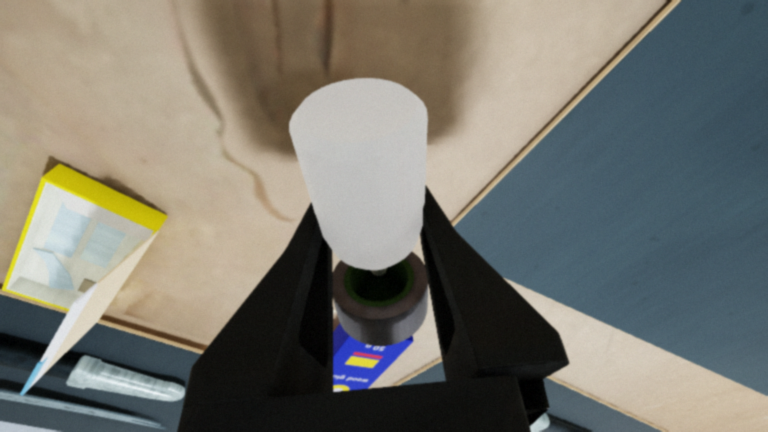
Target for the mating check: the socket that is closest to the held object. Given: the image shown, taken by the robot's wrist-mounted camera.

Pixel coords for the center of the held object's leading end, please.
[378, 269]
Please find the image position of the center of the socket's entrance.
[378, 277]
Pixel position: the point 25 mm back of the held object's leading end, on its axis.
[374, 234]
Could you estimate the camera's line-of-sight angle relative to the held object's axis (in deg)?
34
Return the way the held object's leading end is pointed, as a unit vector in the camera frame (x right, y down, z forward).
[0.06, 0.67, 0.74]
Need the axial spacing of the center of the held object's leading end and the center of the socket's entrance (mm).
0
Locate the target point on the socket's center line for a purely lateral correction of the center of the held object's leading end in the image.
[378, 276]
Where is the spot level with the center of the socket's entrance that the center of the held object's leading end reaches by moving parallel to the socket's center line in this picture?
[379, 269]
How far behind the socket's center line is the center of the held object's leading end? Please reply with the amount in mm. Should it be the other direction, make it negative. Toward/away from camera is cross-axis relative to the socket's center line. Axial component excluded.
4
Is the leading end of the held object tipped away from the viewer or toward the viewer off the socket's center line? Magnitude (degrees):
7 degrees away
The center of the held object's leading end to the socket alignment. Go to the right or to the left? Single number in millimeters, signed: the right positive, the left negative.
0
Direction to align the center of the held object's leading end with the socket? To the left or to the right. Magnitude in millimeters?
0 mm
